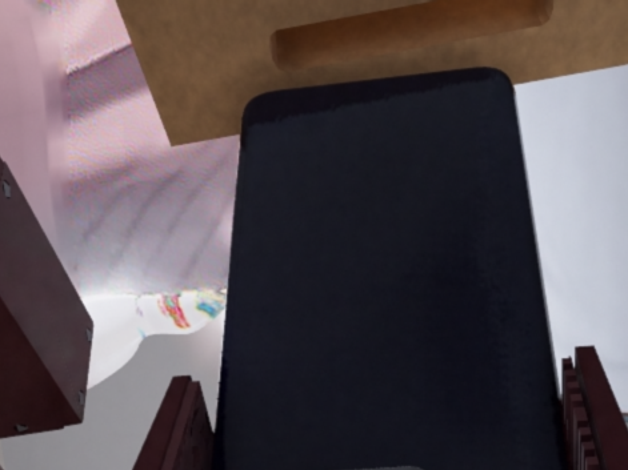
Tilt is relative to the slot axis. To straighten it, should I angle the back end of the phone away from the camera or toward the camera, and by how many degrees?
Toward the camera, 6 degrees
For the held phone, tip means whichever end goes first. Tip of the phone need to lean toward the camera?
No
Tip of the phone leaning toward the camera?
Yes
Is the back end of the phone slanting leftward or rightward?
It slants leftward.
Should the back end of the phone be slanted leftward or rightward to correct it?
It should be slanted rightward.
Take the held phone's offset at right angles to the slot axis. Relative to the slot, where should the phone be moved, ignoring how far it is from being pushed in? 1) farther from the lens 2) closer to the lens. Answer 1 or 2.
2
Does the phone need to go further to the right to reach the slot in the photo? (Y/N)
Y
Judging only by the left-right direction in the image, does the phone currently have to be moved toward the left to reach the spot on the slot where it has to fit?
No
